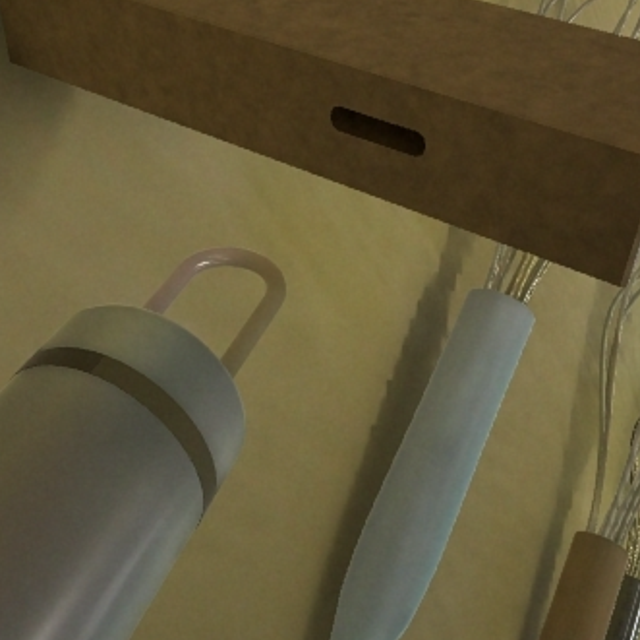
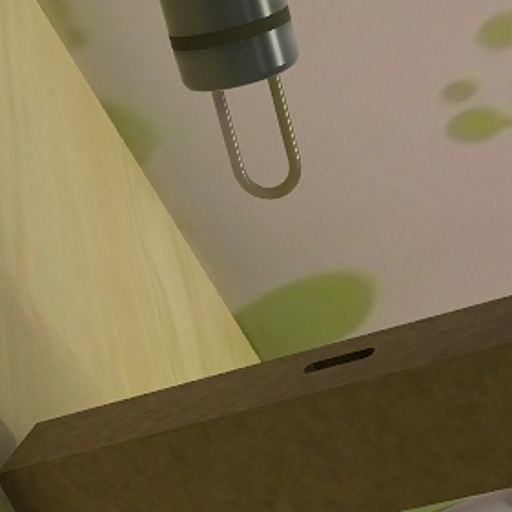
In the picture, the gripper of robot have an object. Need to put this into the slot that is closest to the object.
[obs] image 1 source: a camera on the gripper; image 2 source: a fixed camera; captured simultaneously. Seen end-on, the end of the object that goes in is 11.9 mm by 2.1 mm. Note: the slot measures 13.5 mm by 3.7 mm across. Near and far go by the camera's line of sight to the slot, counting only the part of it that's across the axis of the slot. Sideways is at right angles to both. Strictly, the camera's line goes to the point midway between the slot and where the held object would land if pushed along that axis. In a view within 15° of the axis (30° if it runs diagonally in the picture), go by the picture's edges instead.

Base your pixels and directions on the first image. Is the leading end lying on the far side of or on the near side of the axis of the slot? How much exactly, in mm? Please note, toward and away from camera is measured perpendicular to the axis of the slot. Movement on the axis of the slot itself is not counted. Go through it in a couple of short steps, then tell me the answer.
The first image: leading end at (252, 253), slot at (376, 131)
The second image: leading end at (275, 199), slot at (338, 360)
Let g be the gap along the axis, d the offset away from the first image's camera, and s the offset to the right in the first image
s ≈ -0.3 mm
In the first image it looks 18.0 mm out along the axis: 0.65 g + 0.76 d = 18.0
In the second image it looks 28.2 mm out along the axis: 0.93 g - 0.21 d - 0.31 s = 28.2
Solving: g = 29.8 mm, d = -1.8 mm
Answer: Near side, 1.8 mm

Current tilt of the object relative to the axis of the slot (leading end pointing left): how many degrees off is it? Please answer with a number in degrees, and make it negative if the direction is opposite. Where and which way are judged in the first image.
5

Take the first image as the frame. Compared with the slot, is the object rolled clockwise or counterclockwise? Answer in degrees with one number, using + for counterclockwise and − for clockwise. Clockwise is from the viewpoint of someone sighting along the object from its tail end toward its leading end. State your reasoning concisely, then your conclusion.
Across its leading end, its midline runs from (218, 243) to (287, 264)
Matched to the slot, that would run from (218, 243) to (287, 264)
So it's rolled about 0°
Answer: 0

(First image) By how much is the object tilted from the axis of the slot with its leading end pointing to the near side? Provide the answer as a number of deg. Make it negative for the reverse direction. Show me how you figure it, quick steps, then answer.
If it were straight, the object would be seen about 51° from end-on
It's seen about 44° from end-on
Its tail end leans 51 - 44 = 7° to the near side, so its leading end points to the far side
Answer: -7
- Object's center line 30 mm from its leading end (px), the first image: (96, 460)
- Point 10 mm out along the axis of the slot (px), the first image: (338, 170)
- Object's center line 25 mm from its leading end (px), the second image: (235, 48)
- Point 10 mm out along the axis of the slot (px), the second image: (316, 309)
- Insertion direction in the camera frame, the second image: [0.38, 0.84, 0.39]
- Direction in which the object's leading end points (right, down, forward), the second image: [0.23, 0.89, 0.39]
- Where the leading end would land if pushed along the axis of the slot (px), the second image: (344, 355)
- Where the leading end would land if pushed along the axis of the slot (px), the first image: (382, 122)

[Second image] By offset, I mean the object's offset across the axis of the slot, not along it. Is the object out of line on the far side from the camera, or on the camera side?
On the far side from the camera, 1.2 mm.

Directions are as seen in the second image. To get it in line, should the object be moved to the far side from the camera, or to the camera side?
To the camera side, 1.2 mm.
